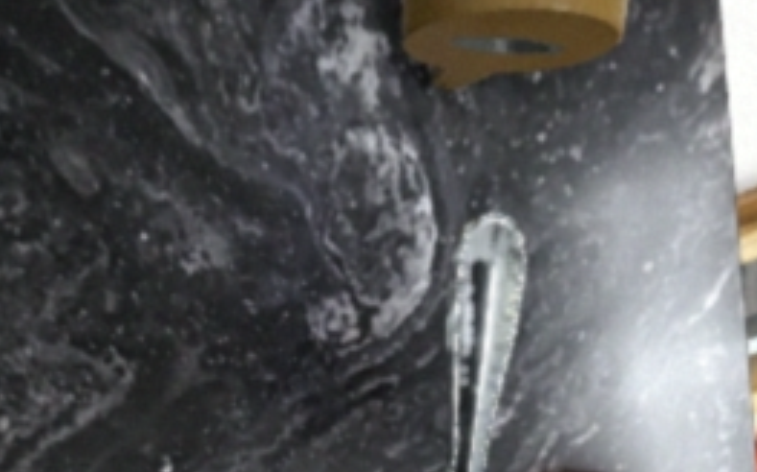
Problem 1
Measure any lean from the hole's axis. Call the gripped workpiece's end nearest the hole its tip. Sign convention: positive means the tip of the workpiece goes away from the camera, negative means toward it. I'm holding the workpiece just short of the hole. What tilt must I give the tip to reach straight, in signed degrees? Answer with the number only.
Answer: -4
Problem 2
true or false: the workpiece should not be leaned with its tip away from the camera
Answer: true
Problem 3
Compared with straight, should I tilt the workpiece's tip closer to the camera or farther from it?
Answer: Closer to the camera.
